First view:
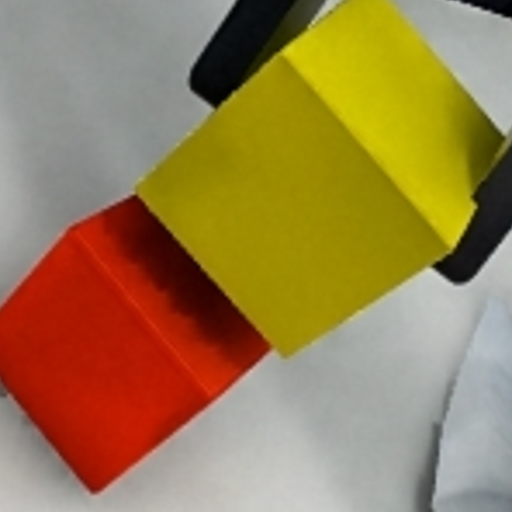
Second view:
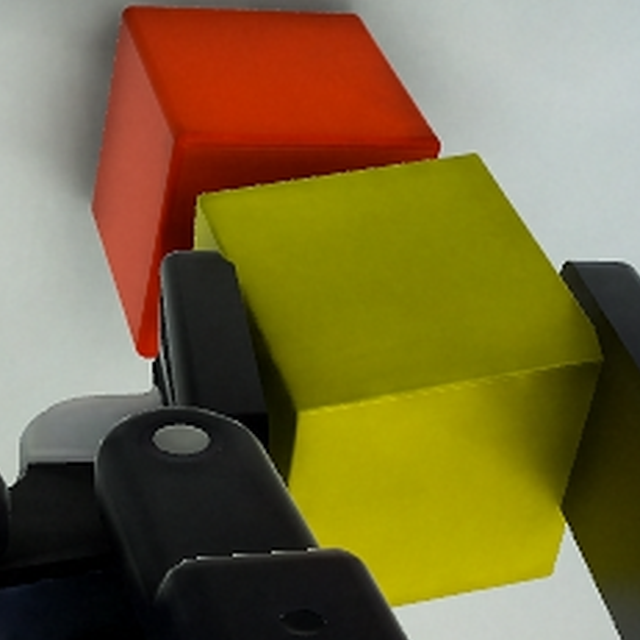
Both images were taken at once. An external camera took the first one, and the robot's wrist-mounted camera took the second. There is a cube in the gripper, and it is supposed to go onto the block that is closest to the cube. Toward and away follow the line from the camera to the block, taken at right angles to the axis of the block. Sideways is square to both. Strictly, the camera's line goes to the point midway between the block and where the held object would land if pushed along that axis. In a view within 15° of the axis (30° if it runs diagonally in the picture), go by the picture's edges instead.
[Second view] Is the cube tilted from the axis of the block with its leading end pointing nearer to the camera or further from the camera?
Nearer
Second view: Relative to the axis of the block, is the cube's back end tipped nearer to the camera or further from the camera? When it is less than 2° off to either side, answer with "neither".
Further
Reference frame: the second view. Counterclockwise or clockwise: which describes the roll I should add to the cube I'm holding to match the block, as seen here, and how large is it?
Clockwise, 8°.
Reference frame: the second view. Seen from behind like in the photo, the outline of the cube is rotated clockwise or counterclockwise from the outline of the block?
counterclockwise
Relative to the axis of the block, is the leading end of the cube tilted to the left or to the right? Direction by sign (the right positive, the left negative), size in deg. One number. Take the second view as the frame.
-1
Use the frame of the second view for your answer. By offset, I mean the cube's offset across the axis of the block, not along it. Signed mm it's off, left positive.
-2.0 mm
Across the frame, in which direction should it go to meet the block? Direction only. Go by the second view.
left
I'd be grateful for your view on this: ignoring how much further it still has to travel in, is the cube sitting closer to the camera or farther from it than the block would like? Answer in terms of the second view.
closer
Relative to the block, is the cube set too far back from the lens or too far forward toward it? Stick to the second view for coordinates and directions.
Too far forward toward the lens, 3.2 mm.
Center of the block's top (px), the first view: (197, 274)
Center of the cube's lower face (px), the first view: (257, 222)
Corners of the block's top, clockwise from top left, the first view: (69, 223), (184, 166), (309, 317), (214, 403)
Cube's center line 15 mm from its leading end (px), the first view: (329, 165)
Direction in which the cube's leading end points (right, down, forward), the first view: [-0.61, 0.51, 0.61]
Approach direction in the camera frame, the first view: [-0.61, 0.58, 0.53]
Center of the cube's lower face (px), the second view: (323, 285)
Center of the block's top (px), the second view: (288, 256)
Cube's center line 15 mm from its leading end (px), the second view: (376, 387)
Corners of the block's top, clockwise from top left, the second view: (178, 138), (448, 142), (386, 360), (136, 365)
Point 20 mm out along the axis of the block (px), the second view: (344, 371)
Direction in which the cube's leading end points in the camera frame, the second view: [-0.23, -0.63, 0.74]
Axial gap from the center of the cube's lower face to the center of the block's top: 10.6 mm
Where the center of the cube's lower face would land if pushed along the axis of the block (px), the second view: (294, 227)
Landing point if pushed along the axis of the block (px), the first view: (210, 265)
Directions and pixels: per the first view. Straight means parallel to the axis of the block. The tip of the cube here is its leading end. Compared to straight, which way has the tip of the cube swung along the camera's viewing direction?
Away from the camera
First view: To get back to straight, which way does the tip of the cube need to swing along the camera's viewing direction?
Toward the camera
